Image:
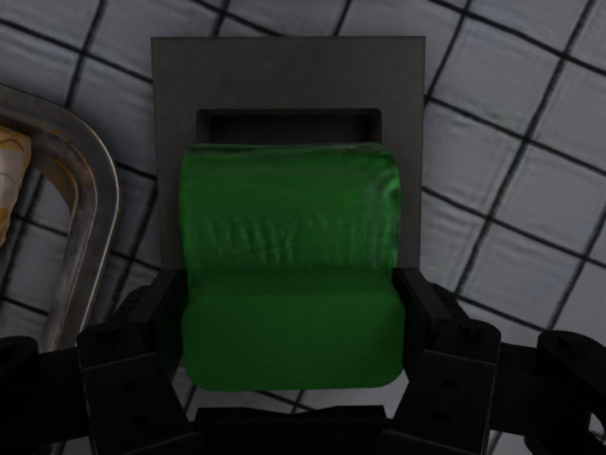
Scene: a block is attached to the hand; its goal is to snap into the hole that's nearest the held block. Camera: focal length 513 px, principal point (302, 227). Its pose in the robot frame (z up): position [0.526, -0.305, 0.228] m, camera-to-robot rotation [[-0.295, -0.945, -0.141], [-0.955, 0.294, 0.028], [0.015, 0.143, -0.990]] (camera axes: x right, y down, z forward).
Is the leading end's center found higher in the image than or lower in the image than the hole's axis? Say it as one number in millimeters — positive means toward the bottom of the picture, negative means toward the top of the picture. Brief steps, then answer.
Leading end at (287, 231), hole at (289, 200)
Gap along the axis ≈ 6.5 mm
Pushed straight in, it lands at (287, 228)
Its miss has a component of 27.9 px toward the bottom of the picture
Scale that way ≈ 2.68 px/mm
Offset = 27.9 / 2.68 = 10.4 mm
=> 10.4
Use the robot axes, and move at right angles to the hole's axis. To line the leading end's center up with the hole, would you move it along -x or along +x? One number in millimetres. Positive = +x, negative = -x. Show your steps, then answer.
Move right ≈ 0.7 mm, along [-0.30, -0.96, 0.00]
Move toward the bottom of the picture ≈ -10.4 mm, along [-0.96, 0.30, 0.00]
x: 0.7 × -0.3 + -10.4 × -0.96 = 9.8 mm
=> 9.8
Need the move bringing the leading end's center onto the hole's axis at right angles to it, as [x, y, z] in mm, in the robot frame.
[9.7, -3.8, 0.0]
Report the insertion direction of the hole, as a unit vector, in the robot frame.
[0.00, 0.00, -1.00]
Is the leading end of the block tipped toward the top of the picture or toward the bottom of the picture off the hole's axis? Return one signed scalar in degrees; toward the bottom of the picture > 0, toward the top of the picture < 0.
-7
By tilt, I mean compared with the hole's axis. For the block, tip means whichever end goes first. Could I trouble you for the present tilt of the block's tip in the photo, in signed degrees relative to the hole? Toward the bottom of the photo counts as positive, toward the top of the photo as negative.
-7°
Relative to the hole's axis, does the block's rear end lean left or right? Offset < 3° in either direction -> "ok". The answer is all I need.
ok
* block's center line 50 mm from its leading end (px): (288, 282)
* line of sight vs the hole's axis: 5°
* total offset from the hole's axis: 10.4 mm
